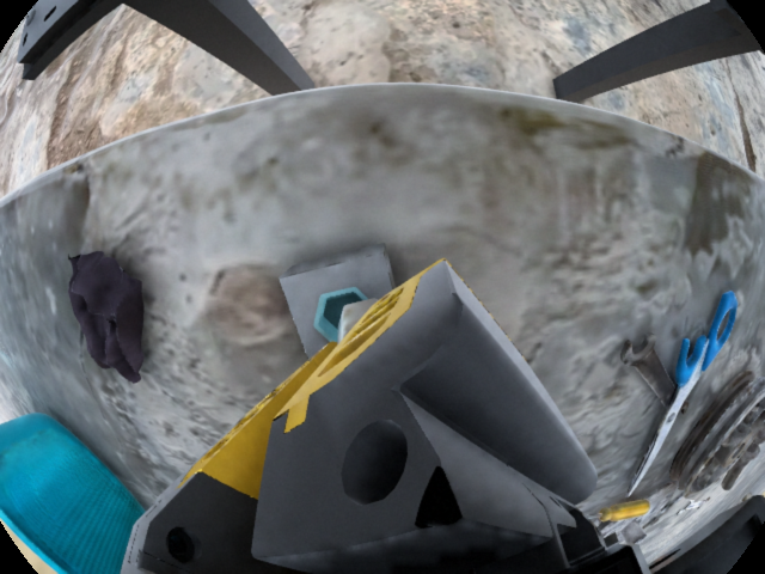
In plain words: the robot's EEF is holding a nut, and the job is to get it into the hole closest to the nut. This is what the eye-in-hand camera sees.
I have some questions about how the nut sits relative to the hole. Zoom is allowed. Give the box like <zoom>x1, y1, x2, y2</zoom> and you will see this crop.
<zoom>250, 190, 450, 390</zoom>
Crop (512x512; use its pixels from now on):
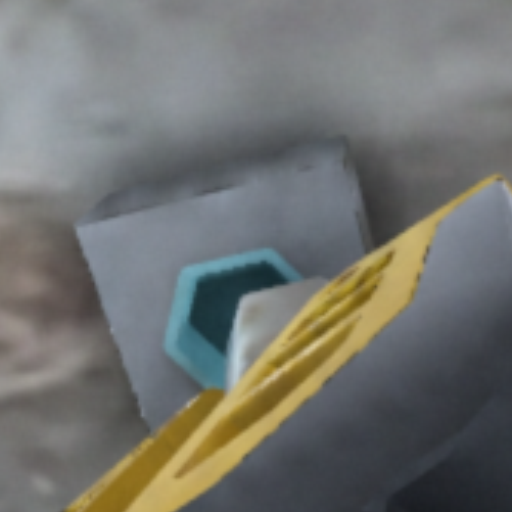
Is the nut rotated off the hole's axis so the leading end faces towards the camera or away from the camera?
towards
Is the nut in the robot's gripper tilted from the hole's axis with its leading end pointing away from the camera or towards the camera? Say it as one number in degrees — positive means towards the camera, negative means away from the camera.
15
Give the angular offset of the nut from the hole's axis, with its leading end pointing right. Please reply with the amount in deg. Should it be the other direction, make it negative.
-11
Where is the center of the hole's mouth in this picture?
(248, 331)
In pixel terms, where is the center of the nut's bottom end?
(299, 337)
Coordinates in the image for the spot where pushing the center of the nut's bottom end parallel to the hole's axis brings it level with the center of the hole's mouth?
(302, 320)
